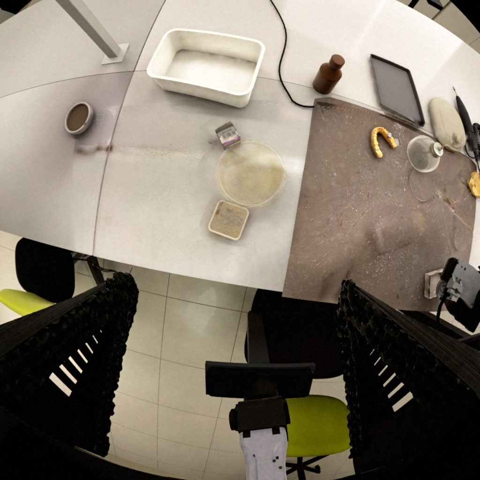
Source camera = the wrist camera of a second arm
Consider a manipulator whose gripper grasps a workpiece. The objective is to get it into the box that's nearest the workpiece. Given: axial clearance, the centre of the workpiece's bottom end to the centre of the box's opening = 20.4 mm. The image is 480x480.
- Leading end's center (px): (444, 288)
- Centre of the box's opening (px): (438, 284)
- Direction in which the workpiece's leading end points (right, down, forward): [0.22, 0.04, 0.97]
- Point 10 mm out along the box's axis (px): (441, 285)
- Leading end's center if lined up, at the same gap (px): (444, 286)
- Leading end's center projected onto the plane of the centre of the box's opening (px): (438, 286)
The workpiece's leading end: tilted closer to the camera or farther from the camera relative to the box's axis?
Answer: Farther
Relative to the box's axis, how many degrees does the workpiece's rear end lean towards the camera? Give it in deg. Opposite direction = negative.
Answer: 13.4
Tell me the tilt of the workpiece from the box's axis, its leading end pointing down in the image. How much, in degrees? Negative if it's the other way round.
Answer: 3.6
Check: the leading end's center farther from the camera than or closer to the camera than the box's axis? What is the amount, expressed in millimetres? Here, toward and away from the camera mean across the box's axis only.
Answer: Can't tell exactly from this view: probably between 10.0 mm closer and 5.0 mm farther. I'd look again from closer, or from another side.
